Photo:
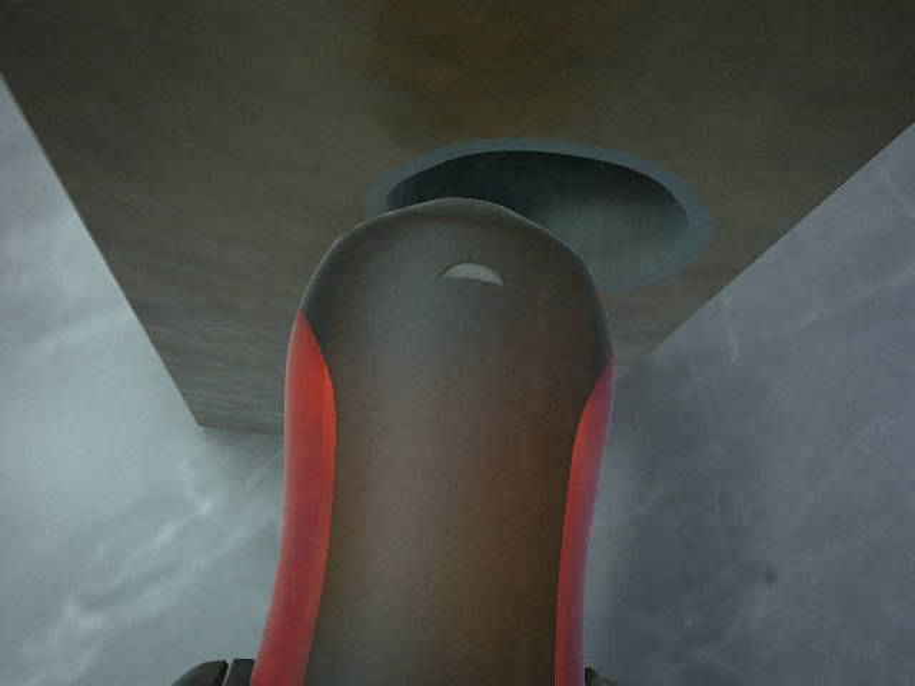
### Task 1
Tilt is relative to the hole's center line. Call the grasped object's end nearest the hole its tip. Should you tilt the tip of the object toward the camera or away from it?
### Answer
away
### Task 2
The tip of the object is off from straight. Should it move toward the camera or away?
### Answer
away
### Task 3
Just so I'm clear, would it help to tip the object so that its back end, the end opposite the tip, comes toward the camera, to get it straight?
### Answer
Yes
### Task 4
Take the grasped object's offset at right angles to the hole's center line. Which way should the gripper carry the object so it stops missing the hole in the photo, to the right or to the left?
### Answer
It should carry it to the right.
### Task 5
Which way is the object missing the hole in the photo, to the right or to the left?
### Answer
It's missing it to the left.
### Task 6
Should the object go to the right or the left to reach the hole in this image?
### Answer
The right
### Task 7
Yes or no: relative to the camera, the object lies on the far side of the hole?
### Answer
No
